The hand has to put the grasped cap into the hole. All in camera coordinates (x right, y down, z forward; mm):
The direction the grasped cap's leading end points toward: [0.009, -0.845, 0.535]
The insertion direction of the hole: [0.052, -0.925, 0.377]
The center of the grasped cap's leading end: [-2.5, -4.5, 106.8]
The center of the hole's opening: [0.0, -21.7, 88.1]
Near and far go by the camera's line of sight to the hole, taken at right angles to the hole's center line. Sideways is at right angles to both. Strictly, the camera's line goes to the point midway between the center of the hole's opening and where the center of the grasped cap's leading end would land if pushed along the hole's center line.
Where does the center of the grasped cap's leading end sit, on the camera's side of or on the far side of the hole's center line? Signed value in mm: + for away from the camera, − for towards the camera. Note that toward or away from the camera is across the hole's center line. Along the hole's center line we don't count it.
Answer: 23.9
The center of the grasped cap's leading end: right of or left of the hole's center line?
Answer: Left
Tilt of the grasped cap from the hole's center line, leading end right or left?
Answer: Left
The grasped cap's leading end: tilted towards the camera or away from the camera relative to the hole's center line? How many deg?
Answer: 10.3 deg away
